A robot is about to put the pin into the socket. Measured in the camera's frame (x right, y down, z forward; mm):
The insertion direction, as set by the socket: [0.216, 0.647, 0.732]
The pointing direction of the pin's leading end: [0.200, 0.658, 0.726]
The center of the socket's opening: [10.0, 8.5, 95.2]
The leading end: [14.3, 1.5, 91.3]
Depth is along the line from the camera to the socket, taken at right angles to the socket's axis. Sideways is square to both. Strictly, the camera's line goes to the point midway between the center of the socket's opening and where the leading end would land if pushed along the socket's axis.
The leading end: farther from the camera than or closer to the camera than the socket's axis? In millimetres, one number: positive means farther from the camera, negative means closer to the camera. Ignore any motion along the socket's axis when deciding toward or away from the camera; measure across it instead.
+2
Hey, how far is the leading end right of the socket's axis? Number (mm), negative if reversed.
+6
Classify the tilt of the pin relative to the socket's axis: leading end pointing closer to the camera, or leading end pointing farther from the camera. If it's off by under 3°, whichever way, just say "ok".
ok
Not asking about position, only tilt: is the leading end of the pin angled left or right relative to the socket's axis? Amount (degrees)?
left, 1°
